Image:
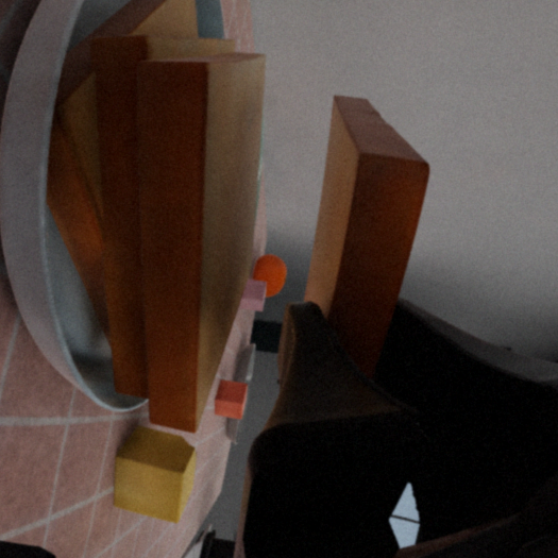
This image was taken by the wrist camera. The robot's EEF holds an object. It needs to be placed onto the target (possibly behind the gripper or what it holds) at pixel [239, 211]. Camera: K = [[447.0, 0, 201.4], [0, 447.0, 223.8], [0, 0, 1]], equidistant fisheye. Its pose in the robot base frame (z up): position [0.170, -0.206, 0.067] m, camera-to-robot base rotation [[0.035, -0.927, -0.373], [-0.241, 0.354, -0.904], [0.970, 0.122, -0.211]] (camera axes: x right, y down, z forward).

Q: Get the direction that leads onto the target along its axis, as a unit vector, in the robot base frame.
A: [0.00, 0.00, -1.00]
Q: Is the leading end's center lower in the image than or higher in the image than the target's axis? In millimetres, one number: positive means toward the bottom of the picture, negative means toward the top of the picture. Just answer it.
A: 17.3
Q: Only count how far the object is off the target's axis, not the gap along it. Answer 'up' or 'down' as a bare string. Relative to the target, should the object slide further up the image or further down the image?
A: up
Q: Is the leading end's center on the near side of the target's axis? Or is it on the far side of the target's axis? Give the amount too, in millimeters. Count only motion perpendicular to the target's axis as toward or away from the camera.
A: Can't tell exactly from this view: probably between 2.0 mm to the near side and 10.0 mm to the far side. I'd look again from closer, or from another side.
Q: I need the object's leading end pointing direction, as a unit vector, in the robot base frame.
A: [0.01, 0.01, -1.00]
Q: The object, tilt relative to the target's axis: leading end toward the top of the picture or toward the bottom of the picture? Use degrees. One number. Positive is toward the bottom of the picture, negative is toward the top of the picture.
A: -1
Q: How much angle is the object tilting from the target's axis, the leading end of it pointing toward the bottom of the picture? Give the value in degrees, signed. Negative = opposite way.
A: -1
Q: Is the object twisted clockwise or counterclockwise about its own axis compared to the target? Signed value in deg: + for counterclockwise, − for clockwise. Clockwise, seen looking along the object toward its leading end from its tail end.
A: -1
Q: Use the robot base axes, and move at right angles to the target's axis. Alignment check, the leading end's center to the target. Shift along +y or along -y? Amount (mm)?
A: 5.4 mm -y
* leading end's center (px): (318, 270)
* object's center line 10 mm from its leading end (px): (345, 273)
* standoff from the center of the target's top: 30.7 mm
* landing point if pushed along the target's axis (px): (233, 259)
